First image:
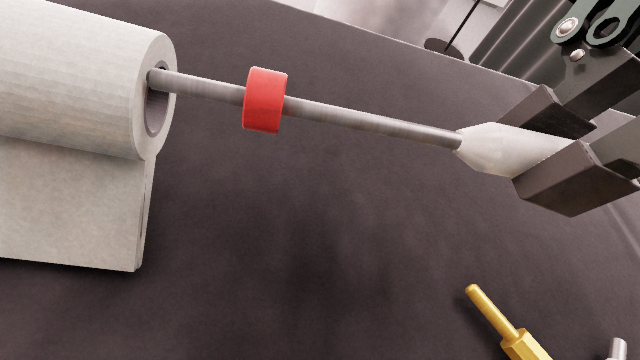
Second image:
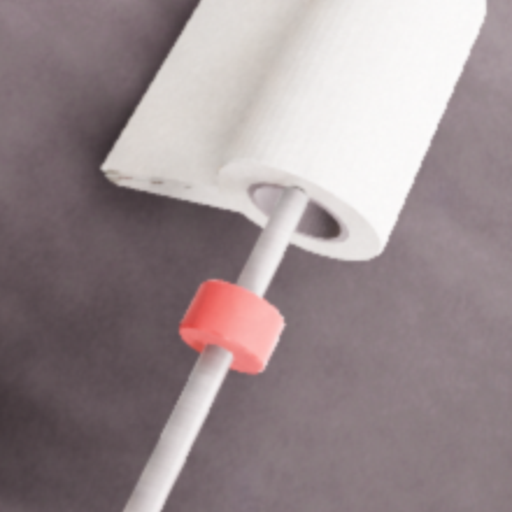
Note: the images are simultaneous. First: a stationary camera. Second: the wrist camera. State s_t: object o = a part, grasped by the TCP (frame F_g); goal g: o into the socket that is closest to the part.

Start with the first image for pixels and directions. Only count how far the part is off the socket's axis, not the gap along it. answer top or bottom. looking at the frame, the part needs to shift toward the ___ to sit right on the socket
bottom

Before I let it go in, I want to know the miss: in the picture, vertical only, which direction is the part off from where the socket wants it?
Up

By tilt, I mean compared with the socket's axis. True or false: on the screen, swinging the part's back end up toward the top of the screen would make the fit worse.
True

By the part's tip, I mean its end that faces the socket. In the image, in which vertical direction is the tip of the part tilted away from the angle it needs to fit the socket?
Down

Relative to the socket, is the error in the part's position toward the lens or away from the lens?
Toward the lens

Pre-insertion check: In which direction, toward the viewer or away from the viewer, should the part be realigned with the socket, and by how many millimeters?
Away from the viewer, 10 mm

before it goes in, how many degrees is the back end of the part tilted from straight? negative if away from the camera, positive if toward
+2°

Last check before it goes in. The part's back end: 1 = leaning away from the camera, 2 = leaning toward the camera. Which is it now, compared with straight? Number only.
2

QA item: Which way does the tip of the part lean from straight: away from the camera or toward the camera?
The tip leans 2° away from the camera.
